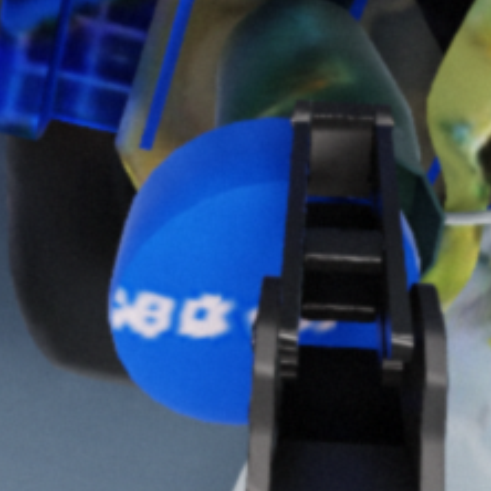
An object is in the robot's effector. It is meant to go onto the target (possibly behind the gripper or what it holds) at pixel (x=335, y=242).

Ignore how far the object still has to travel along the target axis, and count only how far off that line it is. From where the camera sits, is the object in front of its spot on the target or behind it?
in front
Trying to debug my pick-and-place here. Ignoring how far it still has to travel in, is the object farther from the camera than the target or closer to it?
Closer
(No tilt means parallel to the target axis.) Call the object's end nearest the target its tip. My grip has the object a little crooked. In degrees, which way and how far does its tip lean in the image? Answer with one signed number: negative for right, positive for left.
3°
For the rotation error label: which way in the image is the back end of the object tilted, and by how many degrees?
Right, 3°
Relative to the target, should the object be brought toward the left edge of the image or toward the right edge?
It should be brought toward the right edge.
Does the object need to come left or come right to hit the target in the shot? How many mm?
Right, 20 mm
